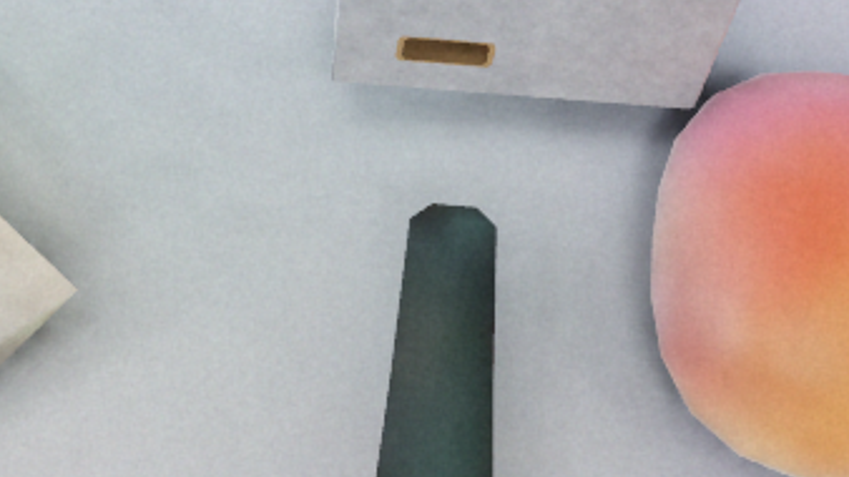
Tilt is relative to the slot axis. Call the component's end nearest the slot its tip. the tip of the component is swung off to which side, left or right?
right

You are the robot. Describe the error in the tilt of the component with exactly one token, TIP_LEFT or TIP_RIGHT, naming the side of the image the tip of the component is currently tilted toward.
TIP_RIGHT

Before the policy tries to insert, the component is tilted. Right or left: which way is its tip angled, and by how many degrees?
Right, 5 degrees

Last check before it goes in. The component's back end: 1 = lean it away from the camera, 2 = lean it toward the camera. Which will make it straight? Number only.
1

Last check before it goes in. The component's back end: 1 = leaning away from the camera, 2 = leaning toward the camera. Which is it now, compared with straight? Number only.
2
